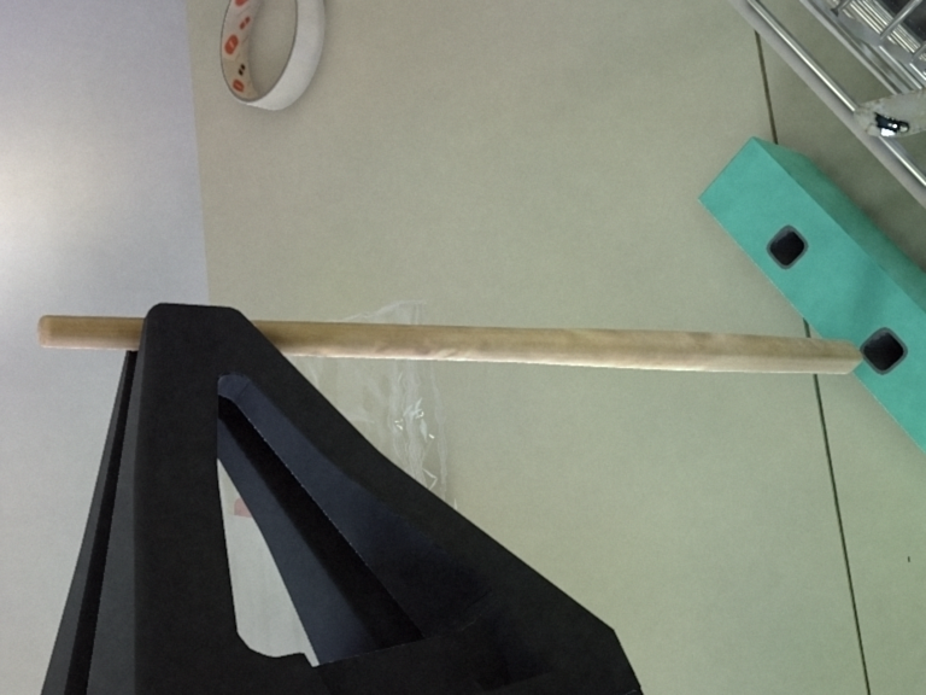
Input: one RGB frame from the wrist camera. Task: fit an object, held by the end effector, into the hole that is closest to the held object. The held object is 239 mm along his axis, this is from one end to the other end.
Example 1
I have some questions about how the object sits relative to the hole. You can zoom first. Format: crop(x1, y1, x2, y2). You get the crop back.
crop(766, 260, 926, 420)
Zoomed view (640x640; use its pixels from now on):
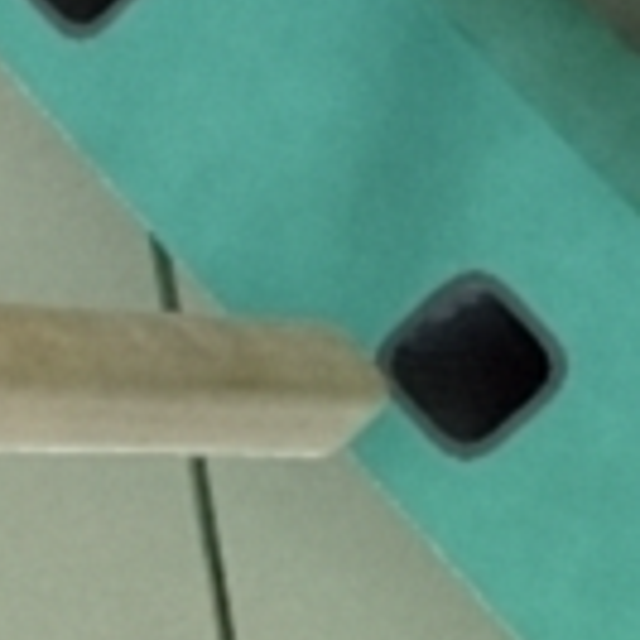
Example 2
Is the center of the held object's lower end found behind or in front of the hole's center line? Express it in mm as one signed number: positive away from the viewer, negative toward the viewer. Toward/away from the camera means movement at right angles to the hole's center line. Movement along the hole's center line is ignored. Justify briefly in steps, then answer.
Leading end at (326, 389), hole at (469, 365)
Gap along the axis ≈ 5.8 mm
Pushed straight in, it lands at (357, 390)
Its miss has a component of 110.2 px away from the viewer
Scale that way ≈ 13.13 px/mm
Offset = 110.2 / 13.13 = 8.4 mm
Answer: 8.4
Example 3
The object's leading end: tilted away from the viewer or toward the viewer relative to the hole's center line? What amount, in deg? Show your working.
Leading end at (326, 389)
30 mm back along its center line: (133, 382)
If it were straight, that would be at (150, 381)
The difference has a component of 16.5 px away from the viewer
At about 13.5 px/mm, that's 16.5 / 13.5 = 1.2 mm
Its rear end leans asin(1.2 / 30) = 2° that way, so its leading end points toward the viewer
Answer: Toward, 2°
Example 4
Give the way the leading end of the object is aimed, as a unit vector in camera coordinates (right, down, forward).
[0.73, 0.02, 0.68]
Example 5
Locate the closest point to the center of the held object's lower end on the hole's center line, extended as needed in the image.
(439, 363)
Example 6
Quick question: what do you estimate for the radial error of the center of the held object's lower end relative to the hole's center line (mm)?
8.7 mm
